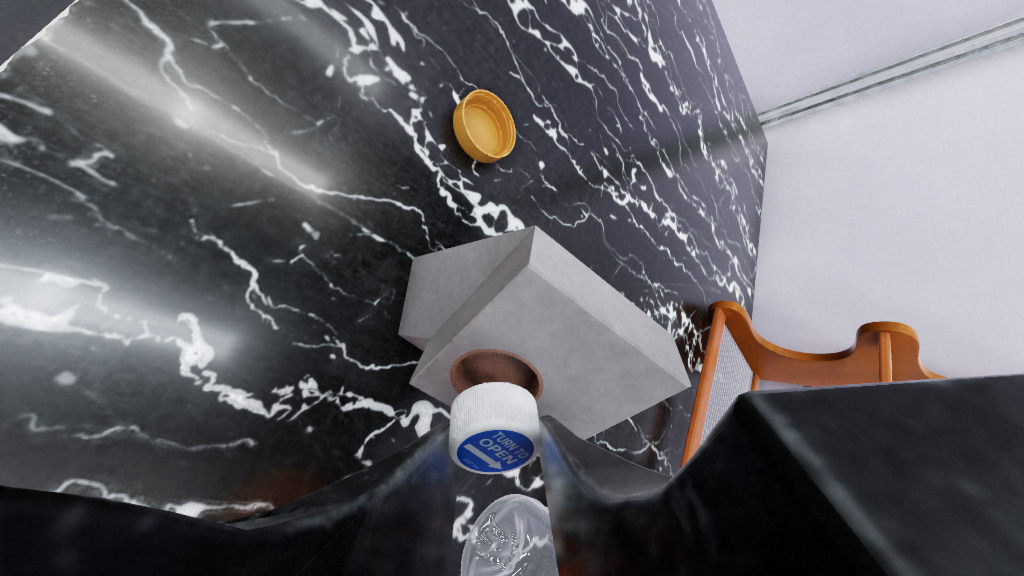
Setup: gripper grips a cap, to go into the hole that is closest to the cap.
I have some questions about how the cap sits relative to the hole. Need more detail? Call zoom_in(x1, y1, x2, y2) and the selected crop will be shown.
zoom_in(420, 320, 570, 470)
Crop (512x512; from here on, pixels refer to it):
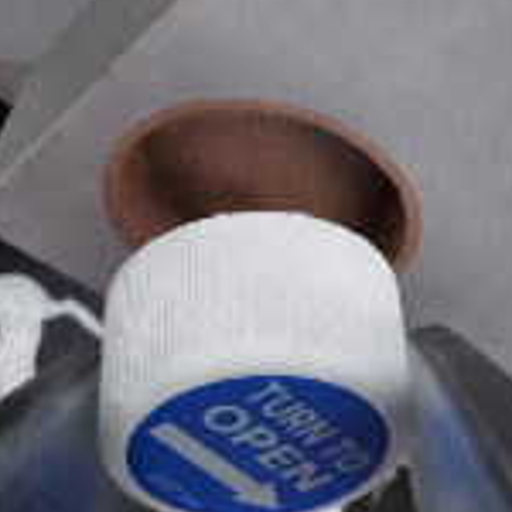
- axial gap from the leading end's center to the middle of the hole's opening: 7 mm
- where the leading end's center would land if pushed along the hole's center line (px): (263,251)
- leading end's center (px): (252,306)
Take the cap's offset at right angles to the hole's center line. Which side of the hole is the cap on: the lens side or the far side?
the far side
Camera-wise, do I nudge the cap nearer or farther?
nearer
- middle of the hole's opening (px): (259,213)
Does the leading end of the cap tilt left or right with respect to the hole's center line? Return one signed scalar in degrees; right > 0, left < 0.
-11.6
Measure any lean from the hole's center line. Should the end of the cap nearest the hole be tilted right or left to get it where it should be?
right
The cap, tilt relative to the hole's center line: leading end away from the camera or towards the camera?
away
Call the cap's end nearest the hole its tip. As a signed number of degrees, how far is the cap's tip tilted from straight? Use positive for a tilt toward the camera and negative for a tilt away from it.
-2.4°
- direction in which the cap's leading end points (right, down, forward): [-0.08, -0.57, 0.82]
